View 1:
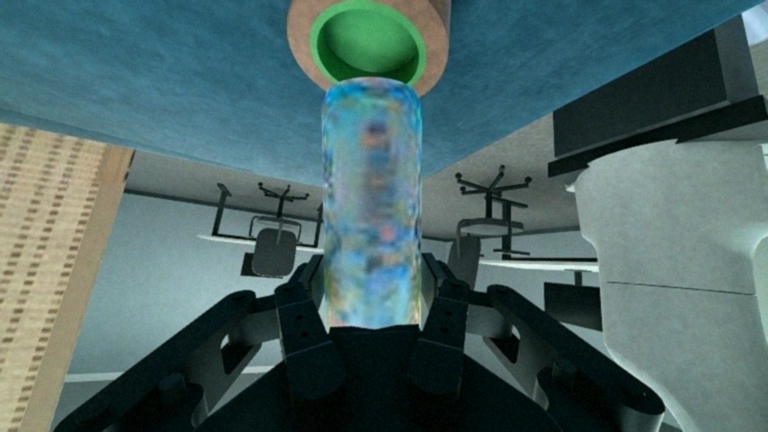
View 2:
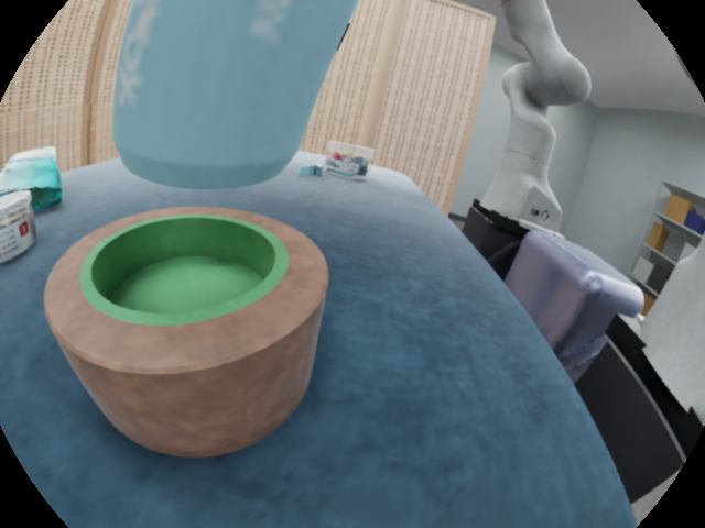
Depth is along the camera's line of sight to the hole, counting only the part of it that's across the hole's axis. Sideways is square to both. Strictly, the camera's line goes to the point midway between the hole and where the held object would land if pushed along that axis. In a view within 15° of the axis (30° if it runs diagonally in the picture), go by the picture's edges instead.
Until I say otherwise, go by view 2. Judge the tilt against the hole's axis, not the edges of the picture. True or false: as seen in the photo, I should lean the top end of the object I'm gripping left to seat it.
True
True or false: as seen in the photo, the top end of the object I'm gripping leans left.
False
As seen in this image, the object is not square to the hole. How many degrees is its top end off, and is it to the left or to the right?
2.1 degrees, to the right
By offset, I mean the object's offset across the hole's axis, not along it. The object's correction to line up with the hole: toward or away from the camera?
Toward
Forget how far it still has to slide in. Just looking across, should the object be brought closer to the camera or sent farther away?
closer
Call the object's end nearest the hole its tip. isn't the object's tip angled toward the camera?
no
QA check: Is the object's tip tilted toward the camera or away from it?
The tip is tilted 15.5° away from the camera.
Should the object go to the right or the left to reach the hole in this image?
The left
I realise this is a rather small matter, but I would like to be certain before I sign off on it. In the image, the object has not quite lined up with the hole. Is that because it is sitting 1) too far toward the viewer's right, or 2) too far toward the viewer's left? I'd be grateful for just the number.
1
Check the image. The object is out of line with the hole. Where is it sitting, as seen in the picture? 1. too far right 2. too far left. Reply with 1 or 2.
1
